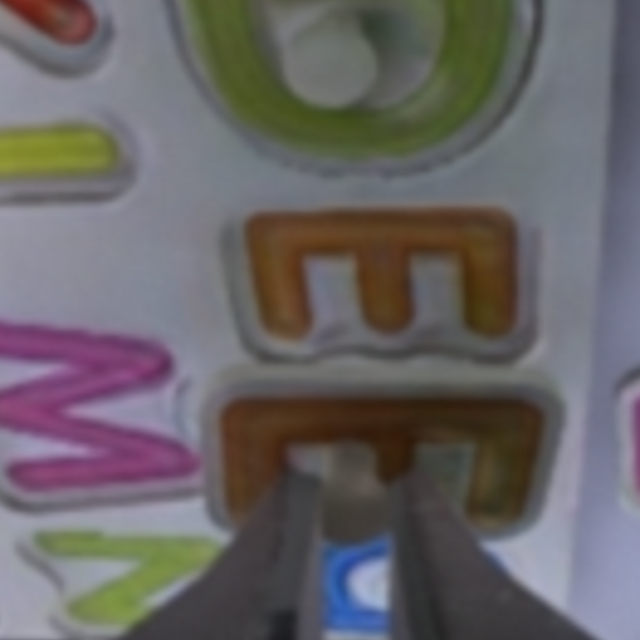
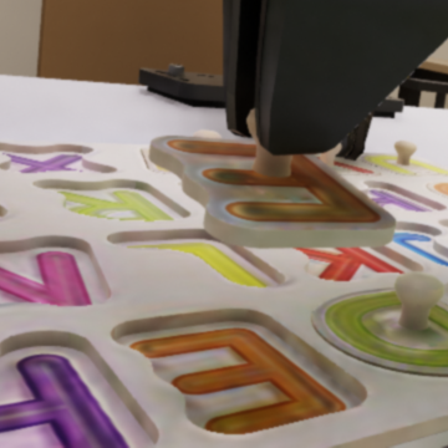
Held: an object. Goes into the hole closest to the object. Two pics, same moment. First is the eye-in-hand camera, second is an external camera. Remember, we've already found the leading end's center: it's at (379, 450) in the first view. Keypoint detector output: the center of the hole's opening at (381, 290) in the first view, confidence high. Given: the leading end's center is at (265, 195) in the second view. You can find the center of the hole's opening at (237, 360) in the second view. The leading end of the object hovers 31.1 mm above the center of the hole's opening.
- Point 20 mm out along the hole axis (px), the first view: (370, 389)
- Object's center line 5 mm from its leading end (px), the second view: (270, 167)
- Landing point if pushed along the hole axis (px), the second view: (244, 364)
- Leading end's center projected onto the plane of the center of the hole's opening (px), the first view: (394, 288)

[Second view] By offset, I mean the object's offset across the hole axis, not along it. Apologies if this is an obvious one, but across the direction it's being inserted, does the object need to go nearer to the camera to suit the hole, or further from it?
further

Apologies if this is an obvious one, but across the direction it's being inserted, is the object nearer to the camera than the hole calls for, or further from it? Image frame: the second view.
nearer

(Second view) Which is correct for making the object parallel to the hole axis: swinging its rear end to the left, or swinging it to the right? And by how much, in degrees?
3 degrees left

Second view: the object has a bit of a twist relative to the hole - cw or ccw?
cw

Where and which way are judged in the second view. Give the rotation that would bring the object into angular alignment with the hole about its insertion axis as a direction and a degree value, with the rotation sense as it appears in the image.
anticlockwise 8 deg

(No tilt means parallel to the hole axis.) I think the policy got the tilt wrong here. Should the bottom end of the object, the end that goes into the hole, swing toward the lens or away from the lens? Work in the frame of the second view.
toward

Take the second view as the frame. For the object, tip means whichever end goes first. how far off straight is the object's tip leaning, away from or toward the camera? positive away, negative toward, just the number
+5°

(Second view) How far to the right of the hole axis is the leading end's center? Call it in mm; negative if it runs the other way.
1

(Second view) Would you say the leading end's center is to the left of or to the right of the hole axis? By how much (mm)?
1 mm right

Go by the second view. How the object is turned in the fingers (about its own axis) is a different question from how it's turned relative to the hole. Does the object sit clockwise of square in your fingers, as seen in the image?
Yes

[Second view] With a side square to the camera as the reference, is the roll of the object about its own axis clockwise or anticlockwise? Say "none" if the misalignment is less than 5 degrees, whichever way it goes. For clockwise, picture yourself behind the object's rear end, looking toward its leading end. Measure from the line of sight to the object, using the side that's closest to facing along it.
Anticlockwise

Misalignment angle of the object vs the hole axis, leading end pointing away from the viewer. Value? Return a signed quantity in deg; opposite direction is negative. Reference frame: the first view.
1
